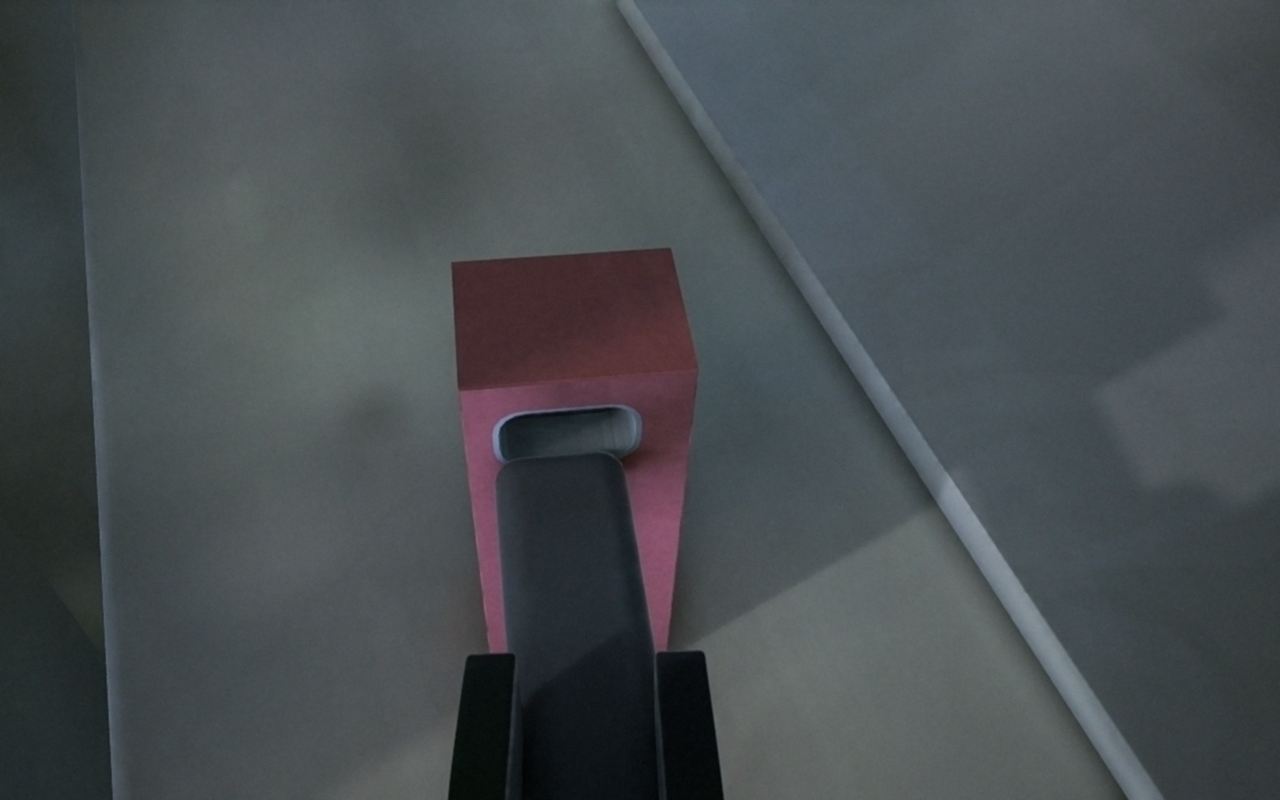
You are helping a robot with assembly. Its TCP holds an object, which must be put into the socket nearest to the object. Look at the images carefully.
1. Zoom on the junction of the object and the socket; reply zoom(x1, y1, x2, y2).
zoom(260, 290, 770, 800)
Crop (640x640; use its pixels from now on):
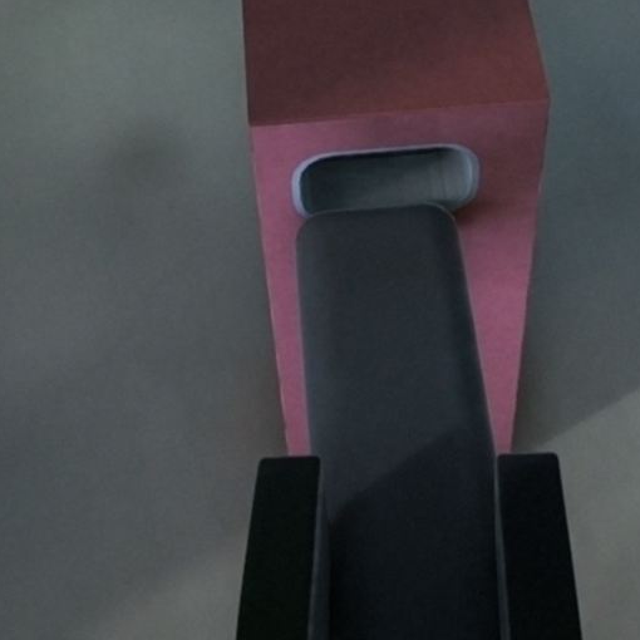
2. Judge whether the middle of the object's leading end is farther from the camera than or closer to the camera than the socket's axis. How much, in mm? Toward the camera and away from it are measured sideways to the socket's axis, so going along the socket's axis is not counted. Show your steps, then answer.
Leading end at (374, 222), socket at (386, 184)
Gap along the axis ≈ 1.3 mm
Pushed straight in, it lands at (373, 215)
Its miss has a component of 29.3 px farther from the camera
Scale that way ≈ 4.21 px/mm
Offset = 29.3 / 4.21 = 7.0 mm
=> farther, 7.0 mm
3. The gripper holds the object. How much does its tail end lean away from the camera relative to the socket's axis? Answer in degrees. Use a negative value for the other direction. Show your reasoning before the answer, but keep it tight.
Leading end at (374, 222)
50 mm back along its center line: (411, 534)
If it were straight, that would be at (411, 536)
The difference has a component of 2.2 px closer to the camera
At about 3.51 px/mm, that's 2.2 / 3.51 = 0.6 mm
Its tail end leans asin(0.6 / 50) = 1° that way, so its leading end points farther from the camera
=> -1
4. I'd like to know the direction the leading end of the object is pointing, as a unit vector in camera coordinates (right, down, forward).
[-0.14, -0.75, 0.65]
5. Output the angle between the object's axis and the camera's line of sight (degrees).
52°
